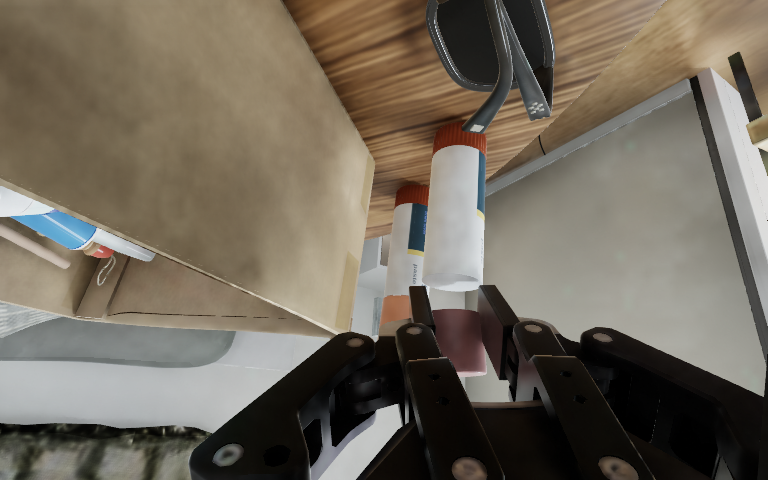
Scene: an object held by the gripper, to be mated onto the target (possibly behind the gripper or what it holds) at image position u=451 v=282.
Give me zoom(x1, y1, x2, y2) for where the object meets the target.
zoom(380, 240, 520, 380)
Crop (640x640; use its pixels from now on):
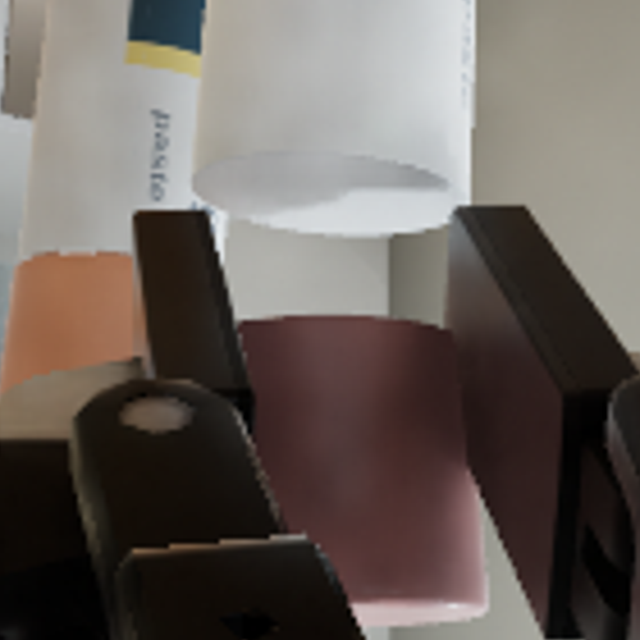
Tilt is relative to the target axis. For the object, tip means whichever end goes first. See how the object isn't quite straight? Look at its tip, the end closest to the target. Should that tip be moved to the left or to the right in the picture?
Right
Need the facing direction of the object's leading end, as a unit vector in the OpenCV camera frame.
[0.02, -0.92, 0.39]
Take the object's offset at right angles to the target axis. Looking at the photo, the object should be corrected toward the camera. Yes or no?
Yes
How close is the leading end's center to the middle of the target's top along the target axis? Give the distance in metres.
0.0143 m
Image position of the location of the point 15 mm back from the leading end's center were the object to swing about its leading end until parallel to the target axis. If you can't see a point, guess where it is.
[310, 507]
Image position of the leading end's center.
[319, 347]
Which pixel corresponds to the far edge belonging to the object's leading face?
[317, 376]
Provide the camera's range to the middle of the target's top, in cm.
18.1 cm
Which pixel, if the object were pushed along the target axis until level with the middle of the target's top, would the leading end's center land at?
[327, 204]
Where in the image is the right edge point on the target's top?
[469, 207]
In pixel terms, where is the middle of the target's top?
[327, 196]
